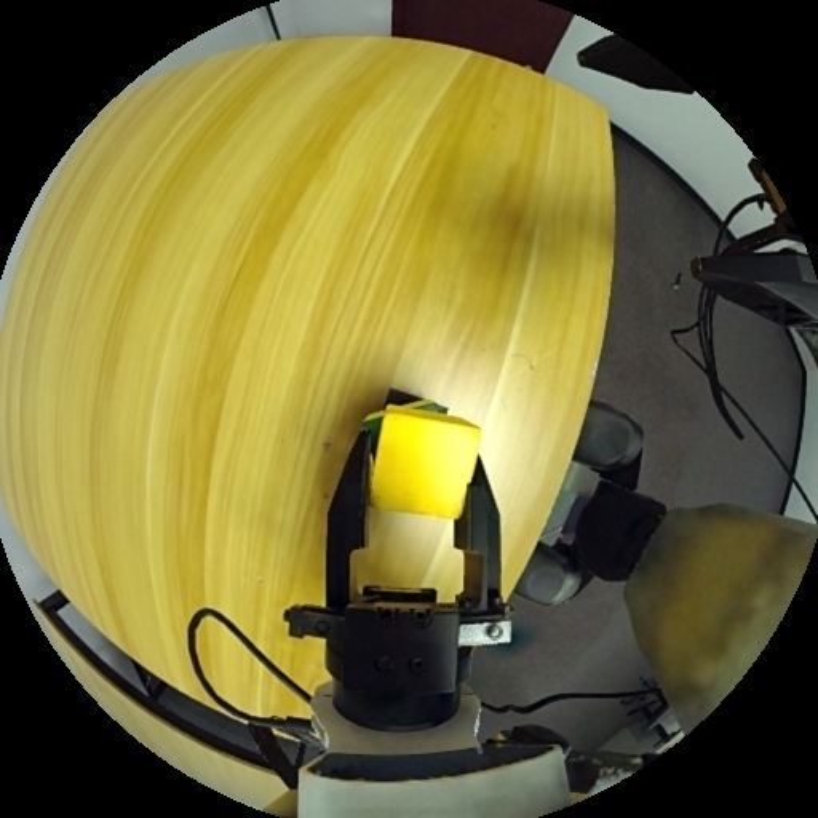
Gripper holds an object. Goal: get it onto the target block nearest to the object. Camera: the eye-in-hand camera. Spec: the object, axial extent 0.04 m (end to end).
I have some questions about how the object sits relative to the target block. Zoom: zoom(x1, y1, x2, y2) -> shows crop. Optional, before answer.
zoom(310, 360, 480, 530)
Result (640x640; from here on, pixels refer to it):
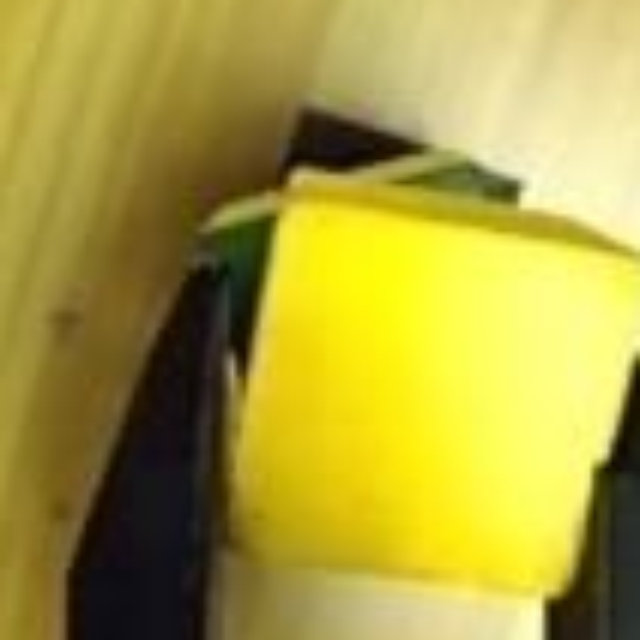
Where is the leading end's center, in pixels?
(407, 330)
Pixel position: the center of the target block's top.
(375, 334)
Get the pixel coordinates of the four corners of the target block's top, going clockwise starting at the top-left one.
(194, 232), (480, 156), (549, 429), (275, 503)
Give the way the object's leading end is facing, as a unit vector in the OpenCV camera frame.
[-0.04, -0.07, 1.00]
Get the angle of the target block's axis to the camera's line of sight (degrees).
11.4°
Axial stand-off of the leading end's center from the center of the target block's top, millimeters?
Can't tell exactly when looking along the axis: probably 0 to 12 mm. A side view would help.
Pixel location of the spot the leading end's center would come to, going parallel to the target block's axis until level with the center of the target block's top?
(407, 330)
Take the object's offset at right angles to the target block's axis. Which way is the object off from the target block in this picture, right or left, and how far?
Right, 4 mm
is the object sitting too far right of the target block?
yes
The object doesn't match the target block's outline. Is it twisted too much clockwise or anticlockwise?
clockwise
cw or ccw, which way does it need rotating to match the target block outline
ccw
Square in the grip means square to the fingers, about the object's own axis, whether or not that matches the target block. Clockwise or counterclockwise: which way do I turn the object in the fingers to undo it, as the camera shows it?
counterclockwise
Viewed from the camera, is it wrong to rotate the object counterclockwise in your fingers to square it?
No
